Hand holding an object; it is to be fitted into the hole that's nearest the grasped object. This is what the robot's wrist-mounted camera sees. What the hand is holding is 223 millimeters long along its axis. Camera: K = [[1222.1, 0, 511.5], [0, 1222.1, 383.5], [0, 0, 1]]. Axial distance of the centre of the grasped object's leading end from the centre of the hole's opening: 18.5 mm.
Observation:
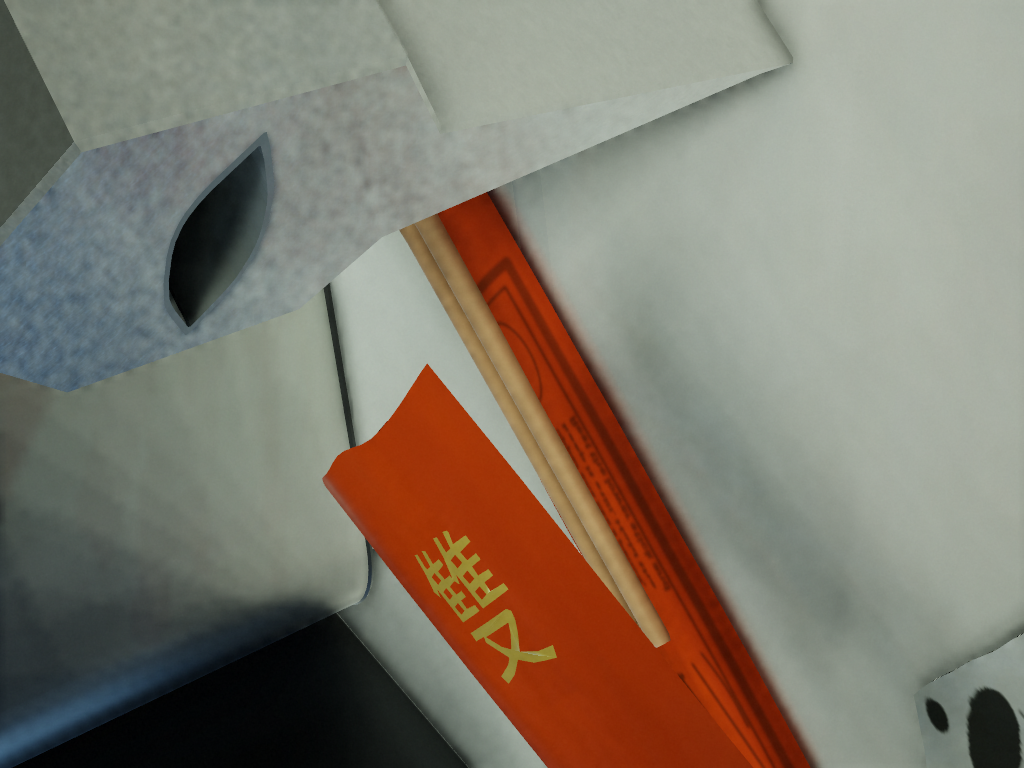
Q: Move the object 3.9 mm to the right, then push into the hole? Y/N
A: No. That move goes the wrong way. Tilt the object's back end 11° to the left and 4° toward the viewer, pivoting on its leading end. Shift the object 3.9 mm to the left. Then guide it straight in.
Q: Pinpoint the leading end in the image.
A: (363, 427)
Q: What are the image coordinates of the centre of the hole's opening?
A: (215, 249)
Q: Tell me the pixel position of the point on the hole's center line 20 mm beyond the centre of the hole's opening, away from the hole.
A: (328, 468)
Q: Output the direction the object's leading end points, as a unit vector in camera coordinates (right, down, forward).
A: [-0.63, -0.77, 0.09]
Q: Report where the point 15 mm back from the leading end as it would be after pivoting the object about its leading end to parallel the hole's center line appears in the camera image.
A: (454, 600)
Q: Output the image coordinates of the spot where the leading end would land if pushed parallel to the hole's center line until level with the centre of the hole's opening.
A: (259, 227)
